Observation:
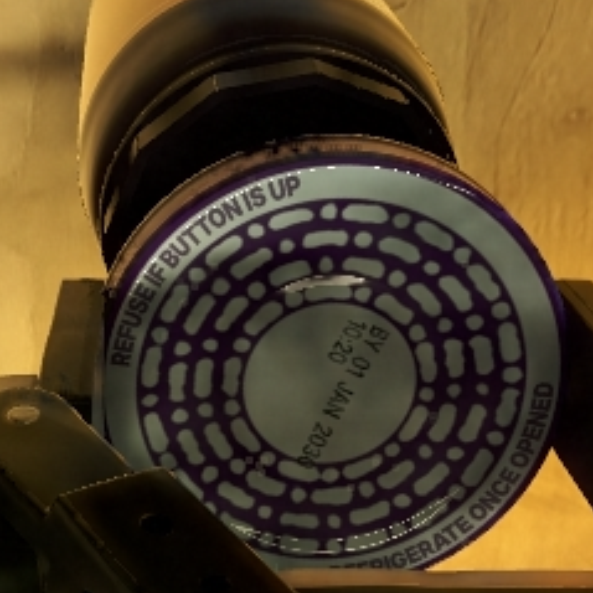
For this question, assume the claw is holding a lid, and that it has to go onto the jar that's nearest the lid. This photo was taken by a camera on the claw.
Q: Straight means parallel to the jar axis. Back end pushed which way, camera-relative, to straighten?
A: Away from the camera.
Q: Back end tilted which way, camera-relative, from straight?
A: Toward the camera.
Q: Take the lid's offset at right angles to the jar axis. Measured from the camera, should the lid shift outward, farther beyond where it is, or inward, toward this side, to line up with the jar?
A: Inward
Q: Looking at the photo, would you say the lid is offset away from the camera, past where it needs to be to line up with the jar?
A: Yes
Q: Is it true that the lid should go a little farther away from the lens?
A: No
